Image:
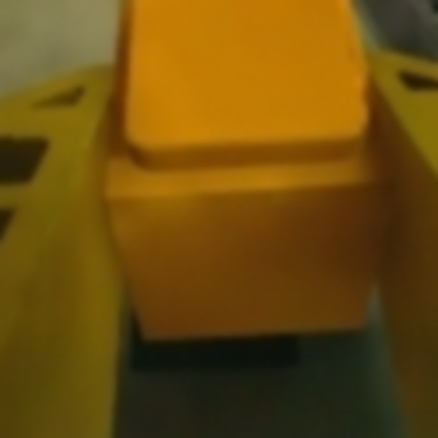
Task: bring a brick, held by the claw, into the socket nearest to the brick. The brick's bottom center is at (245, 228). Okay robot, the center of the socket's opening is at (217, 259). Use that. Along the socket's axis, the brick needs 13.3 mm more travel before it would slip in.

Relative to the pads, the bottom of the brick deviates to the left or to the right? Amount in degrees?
0°

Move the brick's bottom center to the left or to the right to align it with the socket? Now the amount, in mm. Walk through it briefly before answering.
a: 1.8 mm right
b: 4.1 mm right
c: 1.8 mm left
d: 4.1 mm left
Bottom at (245, 228), socket at (217, 259)
Gap along the axis ≈ 13.3 mm
Pushed straight in, it lands at (240, 250)
Its miss has a component of 23.4 px to the right
Scale that way ≈ 5.74 px/mm
Offset = 23.4 / 5.74 = 4.1 mm
So: d

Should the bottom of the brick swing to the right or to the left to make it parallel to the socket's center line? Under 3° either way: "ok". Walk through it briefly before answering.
Bottom at (245, 228)
30 mm back along its center line: (241, 114)
If it were straight, that would be at (262, 161)
The difference has a component of 18.3 px to the left
At about 7.79 px/mm, that's 18.3 / 7.79 = 2.3 mm
Its upper end leans asin(2.3 / 30) = 4° that way, so its bottom points to the right
So: Left

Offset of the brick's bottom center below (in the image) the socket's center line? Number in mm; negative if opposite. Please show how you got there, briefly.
Bottom at (245, 228), socket at (217, 259)
Gap along the axis ≈ 13.3 mm
Pushed straight in, it lands at (240, 250)
Its miss has a component of 9.8 px toward the top of the picture
Scale that way ≈ 6.13 px/mm
Offset = 9.8 / 6.13 = 1.6 mm
So: -1.6

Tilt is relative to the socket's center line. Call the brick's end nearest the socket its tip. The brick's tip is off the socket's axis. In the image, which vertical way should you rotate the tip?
Up

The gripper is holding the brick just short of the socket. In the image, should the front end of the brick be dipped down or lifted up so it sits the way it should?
up

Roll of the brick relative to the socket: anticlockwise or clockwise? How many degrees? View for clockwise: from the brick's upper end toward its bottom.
0°

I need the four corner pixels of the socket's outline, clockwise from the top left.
(127, 169), (299, 166), (321, 364), (119, 371)

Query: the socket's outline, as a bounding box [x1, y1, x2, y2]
[119, 166, 321, 371]
